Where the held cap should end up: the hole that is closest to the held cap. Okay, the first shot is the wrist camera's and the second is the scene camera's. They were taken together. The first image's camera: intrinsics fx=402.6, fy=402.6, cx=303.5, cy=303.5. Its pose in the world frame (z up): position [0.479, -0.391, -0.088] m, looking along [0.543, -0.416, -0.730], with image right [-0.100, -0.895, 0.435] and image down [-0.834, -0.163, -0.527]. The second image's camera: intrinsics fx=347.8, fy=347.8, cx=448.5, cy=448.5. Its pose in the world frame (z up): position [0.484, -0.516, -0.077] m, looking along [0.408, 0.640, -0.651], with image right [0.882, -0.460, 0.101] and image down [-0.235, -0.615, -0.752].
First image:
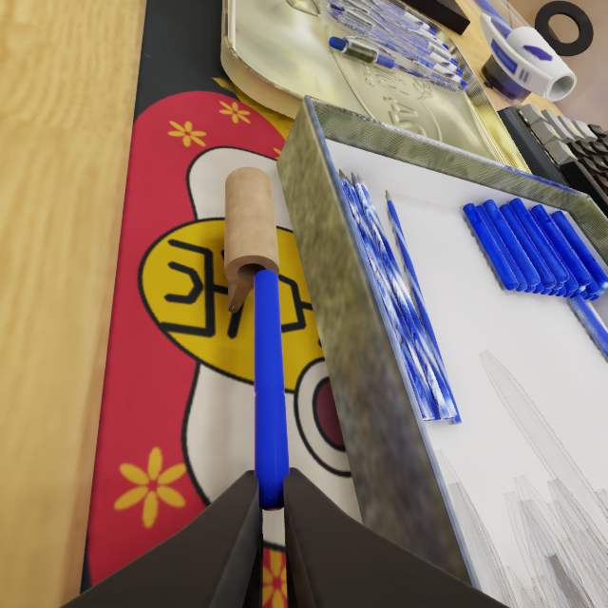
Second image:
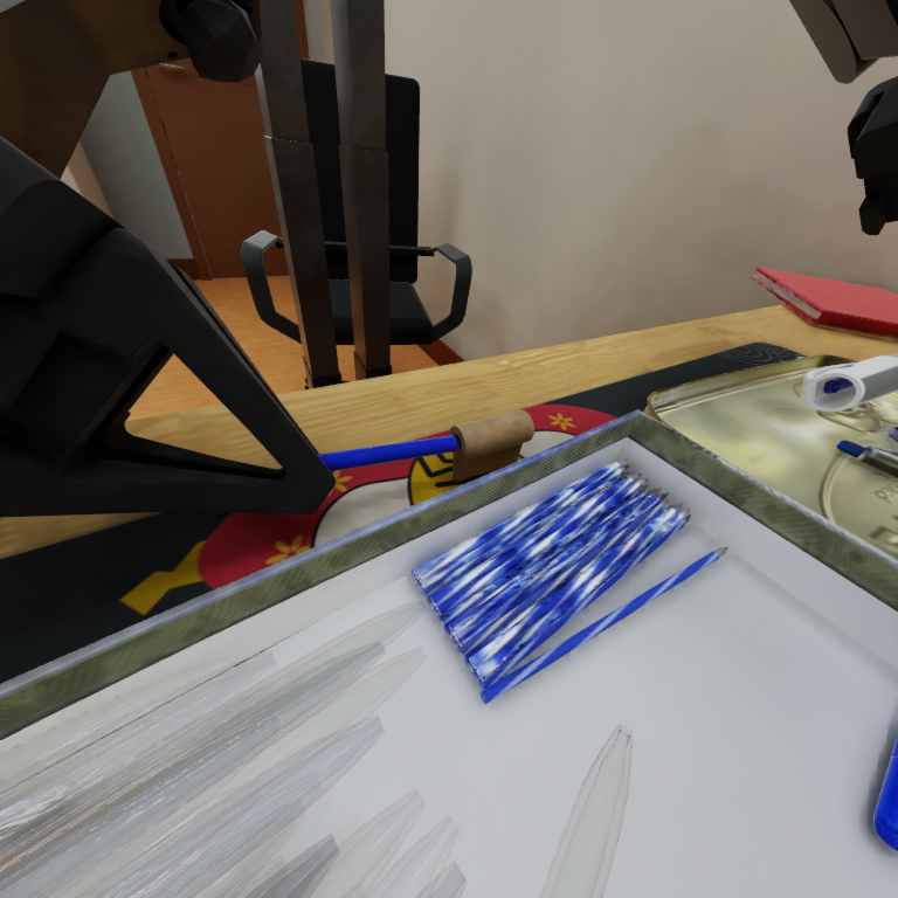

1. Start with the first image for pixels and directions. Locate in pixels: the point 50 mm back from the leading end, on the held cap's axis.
(272, 473)
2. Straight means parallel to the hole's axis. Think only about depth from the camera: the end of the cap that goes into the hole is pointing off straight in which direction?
Away from the camera
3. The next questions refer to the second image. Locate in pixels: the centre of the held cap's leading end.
(454, 443)
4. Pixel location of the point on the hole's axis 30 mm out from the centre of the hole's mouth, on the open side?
(389, 461)
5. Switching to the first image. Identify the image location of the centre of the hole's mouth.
(252, 272)
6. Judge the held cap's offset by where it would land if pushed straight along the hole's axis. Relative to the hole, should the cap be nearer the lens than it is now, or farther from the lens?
Farther
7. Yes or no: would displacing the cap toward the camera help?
No
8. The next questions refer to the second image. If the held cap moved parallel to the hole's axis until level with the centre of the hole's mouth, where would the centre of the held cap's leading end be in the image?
(461, 441)
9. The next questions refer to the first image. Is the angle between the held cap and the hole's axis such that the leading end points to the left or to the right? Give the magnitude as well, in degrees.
right, 1 degree
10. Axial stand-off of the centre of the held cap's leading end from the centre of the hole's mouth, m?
0.003 m
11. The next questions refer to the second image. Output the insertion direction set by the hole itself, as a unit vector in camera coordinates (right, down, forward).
[0.88, -0.23, 0.41]
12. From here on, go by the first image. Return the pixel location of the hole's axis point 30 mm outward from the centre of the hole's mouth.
(256, 374)
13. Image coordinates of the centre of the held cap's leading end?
(266, 277)
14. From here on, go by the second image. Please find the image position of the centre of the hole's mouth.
(457, 443)
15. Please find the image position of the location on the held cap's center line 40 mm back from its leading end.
(354, 458)
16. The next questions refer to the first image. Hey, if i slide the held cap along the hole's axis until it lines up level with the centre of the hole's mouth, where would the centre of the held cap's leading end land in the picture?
(265, 267)
